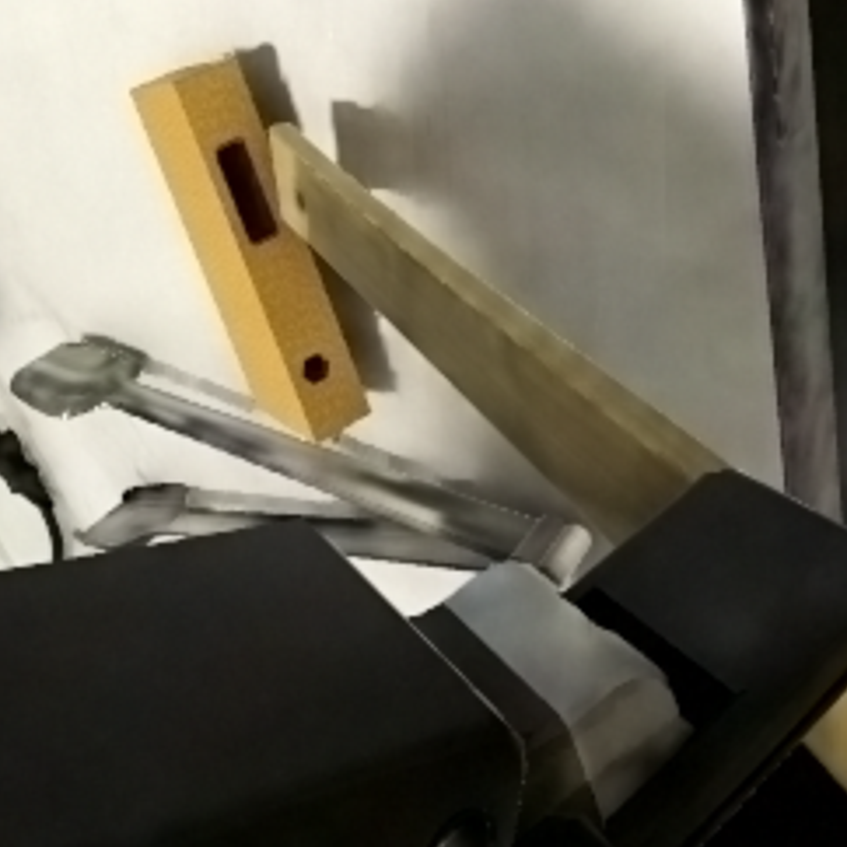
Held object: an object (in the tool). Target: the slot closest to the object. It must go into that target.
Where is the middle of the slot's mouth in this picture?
[246, 192]
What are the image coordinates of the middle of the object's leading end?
[285, 169]
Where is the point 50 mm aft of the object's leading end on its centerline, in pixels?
[357, 232]
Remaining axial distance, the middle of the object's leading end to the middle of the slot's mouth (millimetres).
Unclear at this size: roughly 0 to 25 mm. A closer look would settle it.
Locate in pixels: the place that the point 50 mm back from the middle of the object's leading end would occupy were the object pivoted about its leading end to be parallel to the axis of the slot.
[378, 176]
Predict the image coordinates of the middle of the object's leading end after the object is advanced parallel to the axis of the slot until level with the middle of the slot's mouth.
[266, 168]
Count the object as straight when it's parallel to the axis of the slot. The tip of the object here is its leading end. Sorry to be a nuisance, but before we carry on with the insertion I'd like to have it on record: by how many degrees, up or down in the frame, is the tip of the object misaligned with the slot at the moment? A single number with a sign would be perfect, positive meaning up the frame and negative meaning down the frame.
+14°
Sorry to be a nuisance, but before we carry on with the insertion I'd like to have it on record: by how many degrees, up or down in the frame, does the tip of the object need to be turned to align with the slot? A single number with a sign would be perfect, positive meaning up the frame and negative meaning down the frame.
-14°
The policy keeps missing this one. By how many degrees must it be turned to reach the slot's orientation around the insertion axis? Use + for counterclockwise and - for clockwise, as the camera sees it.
9°
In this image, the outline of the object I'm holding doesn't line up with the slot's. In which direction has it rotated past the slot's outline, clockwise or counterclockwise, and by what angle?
Clockwise, 9°.
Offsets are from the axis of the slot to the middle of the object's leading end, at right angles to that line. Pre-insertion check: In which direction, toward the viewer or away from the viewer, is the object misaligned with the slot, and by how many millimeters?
Away from the viewer, 5.0 mm
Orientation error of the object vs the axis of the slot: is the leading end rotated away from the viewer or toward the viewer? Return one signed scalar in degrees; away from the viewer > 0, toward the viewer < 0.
3
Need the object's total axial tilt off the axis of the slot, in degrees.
15°
